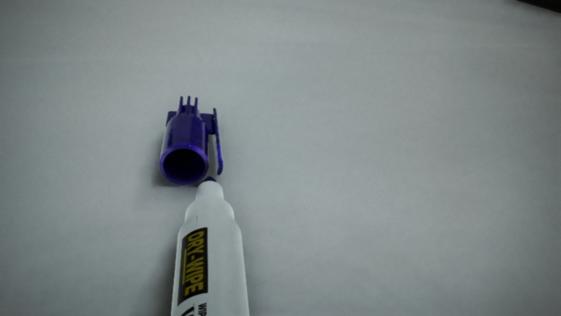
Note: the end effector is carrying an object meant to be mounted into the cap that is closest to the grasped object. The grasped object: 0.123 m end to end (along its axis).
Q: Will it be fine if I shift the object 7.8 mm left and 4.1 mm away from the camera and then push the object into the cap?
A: Not yet. Swing the object's tail end 4° away from the camera, pivoting on its leading end. Then make that move, and slide it straight in.
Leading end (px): (209, 178)
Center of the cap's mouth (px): (184, 166)
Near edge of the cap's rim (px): (184, 148)
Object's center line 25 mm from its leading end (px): (209, 229)
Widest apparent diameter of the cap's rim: 42 px
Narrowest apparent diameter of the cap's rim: 35 px
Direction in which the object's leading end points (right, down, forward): [-0.14, -0.47, 0.87]
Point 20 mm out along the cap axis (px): (181, 204)
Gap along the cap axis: 12.5 mm
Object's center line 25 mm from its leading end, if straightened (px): (209, 234)
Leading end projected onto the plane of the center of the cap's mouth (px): (209, 156)
